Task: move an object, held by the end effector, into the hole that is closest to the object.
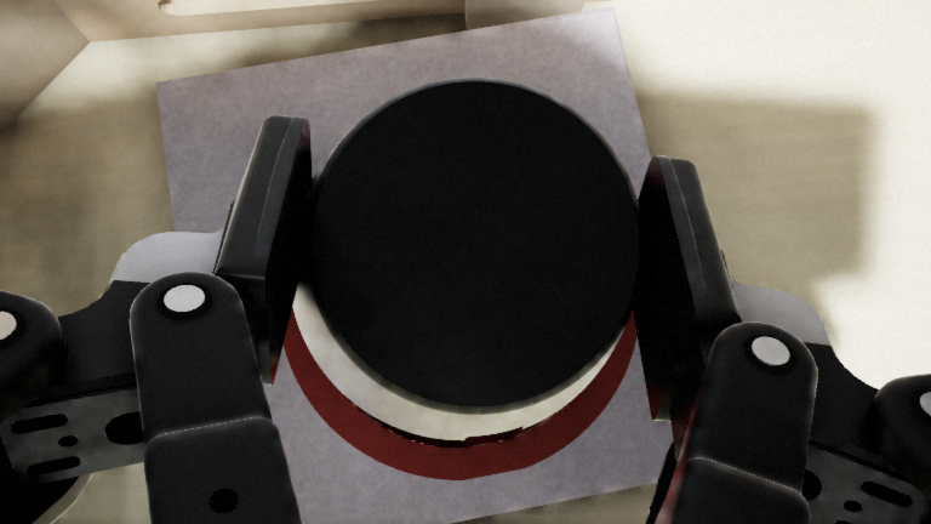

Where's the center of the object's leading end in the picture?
[462, 265]

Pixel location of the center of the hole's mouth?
[459, 293]

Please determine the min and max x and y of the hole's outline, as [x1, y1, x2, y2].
[309, 149, 610, 447]

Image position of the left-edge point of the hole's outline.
[307, 293]

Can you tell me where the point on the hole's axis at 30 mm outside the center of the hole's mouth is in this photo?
[461, 266]

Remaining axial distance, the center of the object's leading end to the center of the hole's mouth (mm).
Hard to tell from nearly end-on: probably 19 to 39 mm. A look from the side would settle it.

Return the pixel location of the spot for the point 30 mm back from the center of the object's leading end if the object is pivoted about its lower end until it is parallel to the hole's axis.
[465, 225]

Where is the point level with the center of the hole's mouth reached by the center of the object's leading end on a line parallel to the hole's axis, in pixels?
[460, 296]

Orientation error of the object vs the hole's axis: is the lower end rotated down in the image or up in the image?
Up

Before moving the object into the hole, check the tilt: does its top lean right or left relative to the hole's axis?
Right

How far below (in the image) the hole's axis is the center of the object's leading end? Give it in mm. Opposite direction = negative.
1

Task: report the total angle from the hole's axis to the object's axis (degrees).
7 deg
